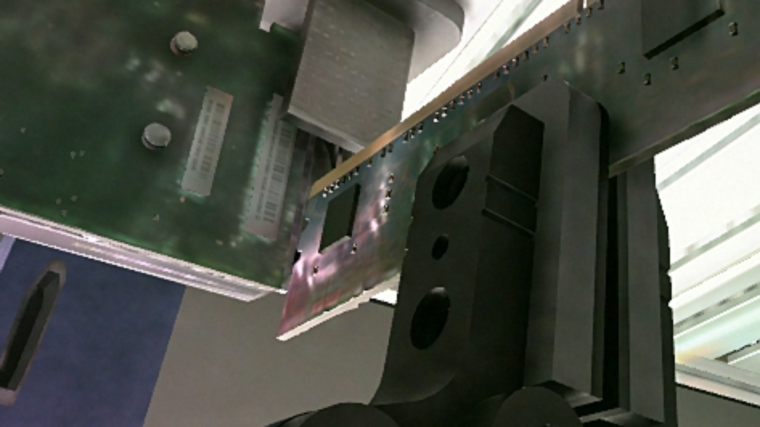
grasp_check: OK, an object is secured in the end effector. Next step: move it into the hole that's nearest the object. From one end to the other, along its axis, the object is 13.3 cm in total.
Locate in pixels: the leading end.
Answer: (298, 258)
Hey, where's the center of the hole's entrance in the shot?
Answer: (28, 327)
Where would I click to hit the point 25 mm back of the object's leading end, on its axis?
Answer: (375, 211)
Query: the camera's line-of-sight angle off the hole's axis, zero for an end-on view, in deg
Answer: 19
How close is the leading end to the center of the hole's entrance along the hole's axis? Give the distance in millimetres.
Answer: 137 mm
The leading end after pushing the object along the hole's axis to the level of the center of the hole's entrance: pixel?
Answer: (63, 400)
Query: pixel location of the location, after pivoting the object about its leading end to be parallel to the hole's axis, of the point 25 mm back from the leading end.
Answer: (373, 212)
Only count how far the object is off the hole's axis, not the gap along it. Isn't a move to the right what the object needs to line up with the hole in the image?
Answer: No
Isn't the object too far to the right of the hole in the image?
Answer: Yes
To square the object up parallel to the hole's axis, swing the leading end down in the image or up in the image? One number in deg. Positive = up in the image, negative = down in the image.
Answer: 1
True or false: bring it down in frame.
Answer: False
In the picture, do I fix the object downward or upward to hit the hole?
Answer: Fix it upward in the picture.
